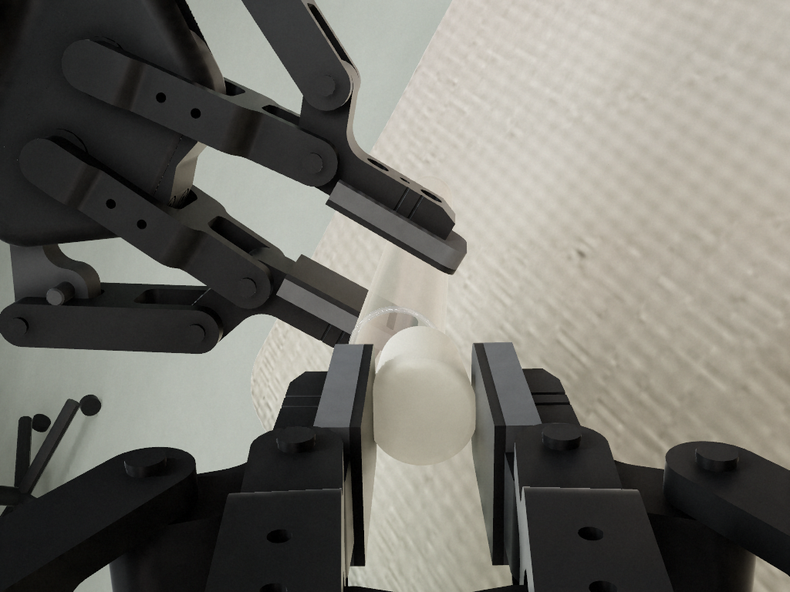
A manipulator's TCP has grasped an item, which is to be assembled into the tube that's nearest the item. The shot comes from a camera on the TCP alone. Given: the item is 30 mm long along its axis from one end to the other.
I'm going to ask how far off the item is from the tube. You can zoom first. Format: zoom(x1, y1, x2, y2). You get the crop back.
zoom(320, 260, 520, 460)
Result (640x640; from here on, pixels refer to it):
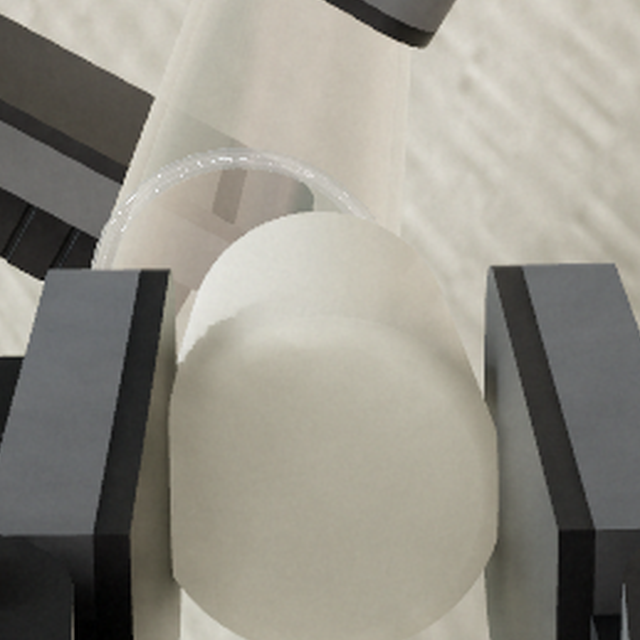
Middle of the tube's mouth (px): [243, 299]
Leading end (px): [319, 331]
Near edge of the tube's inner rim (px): [265, 172]
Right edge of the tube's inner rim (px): [377, 323]
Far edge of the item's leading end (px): [298, 453]
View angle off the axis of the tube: 20°
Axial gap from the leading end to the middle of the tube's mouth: 7.0 mm
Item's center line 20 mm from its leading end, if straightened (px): [303, 451]
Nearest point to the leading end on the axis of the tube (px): [235, 335]
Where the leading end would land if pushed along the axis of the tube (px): [324, 295]
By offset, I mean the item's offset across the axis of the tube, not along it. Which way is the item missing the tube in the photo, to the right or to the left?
It's missing it to the right.
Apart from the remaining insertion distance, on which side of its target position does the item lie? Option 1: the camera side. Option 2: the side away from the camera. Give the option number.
1
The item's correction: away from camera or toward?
Away from the camera.
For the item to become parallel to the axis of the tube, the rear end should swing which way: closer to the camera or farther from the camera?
Farther
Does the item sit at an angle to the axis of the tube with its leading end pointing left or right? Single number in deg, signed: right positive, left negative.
-3
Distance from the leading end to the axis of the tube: 5.3 mm
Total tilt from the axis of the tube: 4°
